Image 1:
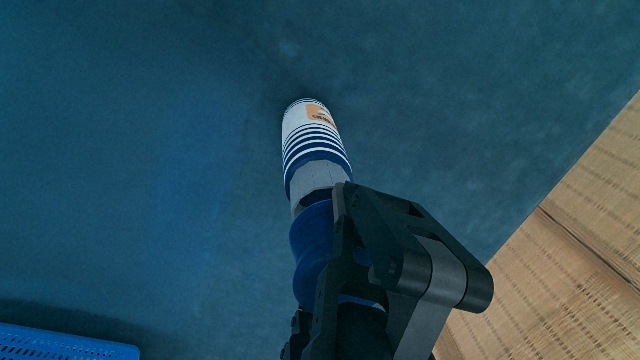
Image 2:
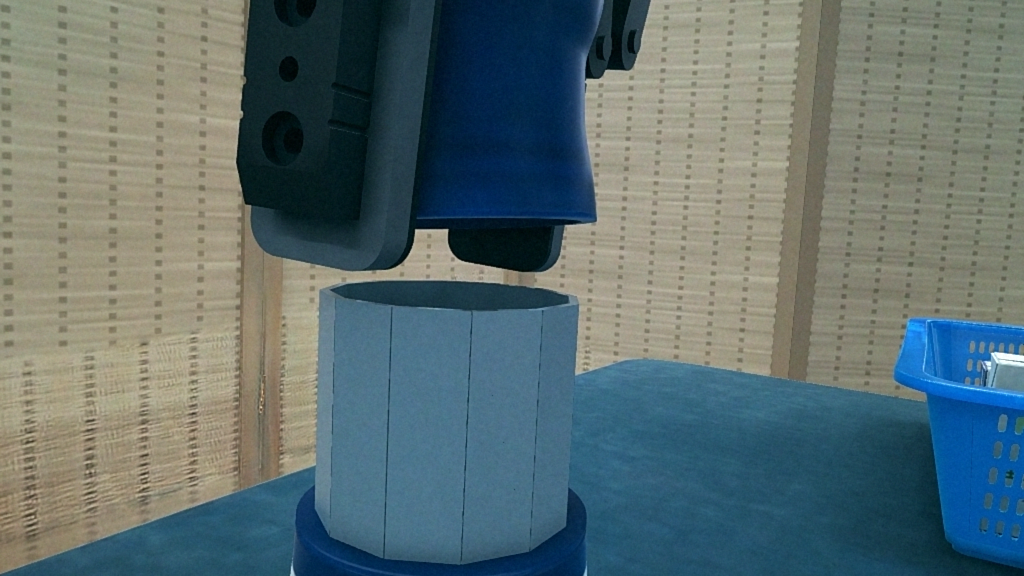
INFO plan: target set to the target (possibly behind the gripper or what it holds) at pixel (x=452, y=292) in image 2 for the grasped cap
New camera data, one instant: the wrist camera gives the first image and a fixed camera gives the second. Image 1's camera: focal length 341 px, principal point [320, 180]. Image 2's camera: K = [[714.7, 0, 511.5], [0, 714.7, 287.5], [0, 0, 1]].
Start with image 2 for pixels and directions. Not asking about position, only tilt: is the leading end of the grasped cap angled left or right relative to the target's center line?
Right

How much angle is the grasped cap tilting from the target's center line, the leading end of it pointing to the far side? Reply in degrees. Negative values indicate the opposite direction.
-3

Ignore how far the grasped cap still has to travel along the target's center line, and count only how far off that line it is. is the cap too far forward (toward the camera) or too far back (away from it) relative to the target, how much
too far back, 5.0 mm

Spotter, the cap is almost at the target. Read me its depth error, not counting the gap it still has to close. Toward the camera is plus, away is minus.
-5.0 mm
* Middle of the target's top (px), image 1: [325, 216]
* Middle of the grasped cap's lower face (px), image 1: [330, 233]
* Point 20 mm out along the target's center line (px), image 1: [329, 237]
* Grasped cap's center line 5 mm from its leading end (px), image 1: [332, 239]
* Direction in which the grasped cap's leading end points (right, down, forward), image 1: [-0.17, -0.51, 0.85]
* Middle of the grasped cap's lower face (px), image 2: [452, 224]
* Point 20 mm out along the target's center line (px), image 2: [458, 165]
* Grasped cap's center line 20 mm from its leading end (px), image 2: [449, 100]
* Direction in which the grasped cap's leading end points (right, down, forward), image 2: [0.02, 1.00, 0.05]
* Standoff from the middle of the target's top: 10.7 mm
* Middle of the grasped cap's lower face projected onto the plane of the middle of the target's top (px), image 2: [450, 289]
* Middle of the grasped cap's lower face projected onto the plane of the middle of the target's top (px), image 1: [328, 222]

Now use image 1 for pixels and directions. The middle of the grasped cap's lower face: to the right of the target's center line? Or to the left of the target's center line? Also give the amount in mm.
0.6 mm right

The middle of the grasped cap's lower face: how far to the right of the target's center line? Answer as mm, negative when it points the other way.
0.6

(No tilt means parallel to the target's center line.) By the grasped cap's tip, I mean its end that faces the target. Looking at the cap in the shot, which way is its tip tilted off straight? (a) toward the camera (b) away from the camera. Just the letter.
a

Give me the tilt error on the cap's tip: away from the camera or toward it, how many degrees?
Toward the camera, 3°
